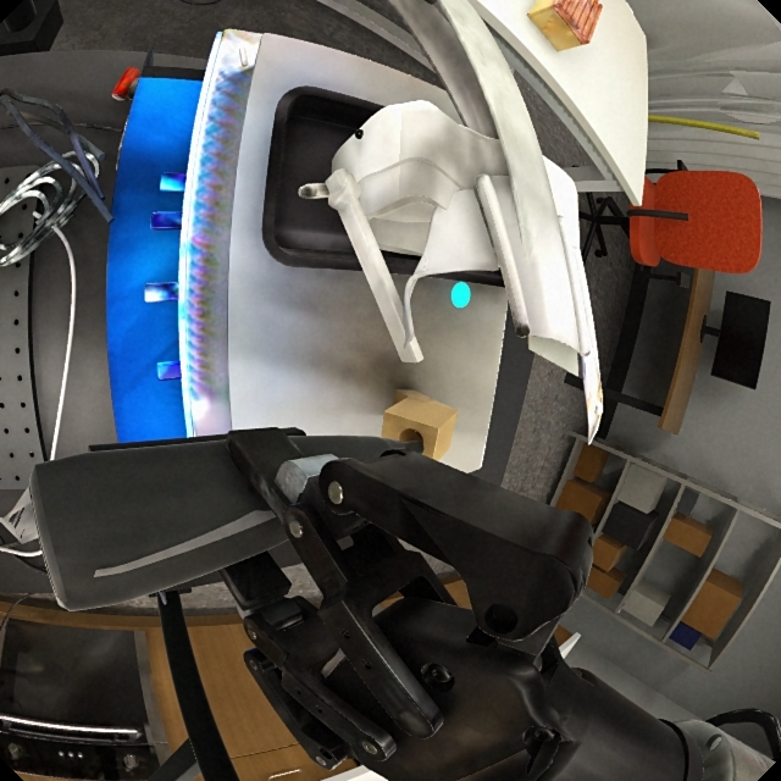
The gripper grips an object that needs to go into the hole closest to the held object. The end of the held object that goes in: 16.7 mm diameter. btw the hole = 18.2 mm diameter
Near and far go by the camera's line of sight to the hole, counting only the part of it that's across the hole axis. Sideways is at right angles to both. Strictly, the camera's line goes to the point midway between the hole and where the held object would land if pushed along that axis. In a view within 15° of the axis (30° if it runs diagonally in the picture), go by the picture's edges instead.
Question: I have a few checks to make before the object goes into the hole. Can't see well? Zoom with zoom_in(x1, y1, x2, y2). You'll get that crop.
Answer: zoom_in(360, 360, 490, 490)
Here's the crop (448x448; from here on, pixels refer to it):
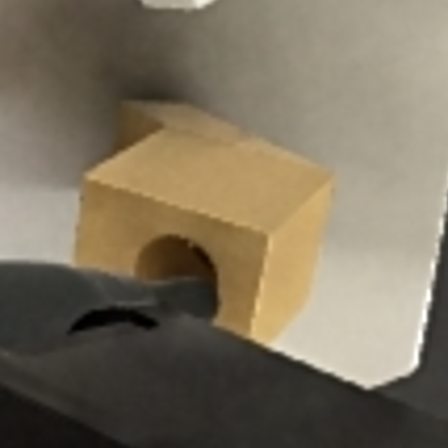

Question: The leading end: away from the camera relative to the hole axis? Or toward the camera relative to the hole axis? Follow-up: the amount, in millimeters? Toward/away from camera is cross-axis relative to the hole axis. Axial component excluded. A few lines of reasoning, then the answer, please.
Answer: Leading end at (196, 302), hole at (176, 278)
Gap along the axis ≈ 6.9 mm
Pushed straight in, it lands at (210, 289)
Its miss has a component of 17.9 px toward the camera
Scale that way ≈ 4.31 px/mm
Offset = 17.9 / 4.31 = 4.2 mm
Answer: toward, 4.2 mm

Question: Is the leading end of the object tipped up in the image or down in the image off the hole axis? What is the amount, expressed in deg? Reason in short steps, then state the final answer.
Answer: Leading end at (196, 302)
10 mm back along its center line: (171, 310)
If it were straight, that would be at (176, 321)
The difference has a component of 11.1 px up in the image
At about 5.34 px/mm, that's 11.1 / 5.34 = 2.1 mm
Its tail end leans asin(2.1 / 10) = 12° that way, so its leading end points down in the image
Answer: down, 12°
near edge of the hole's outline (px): (205, 251)
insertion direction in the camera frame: [0.45, -0.22, 0.87]
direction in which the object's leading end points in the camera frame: [0.53, -0.02, 0.85]
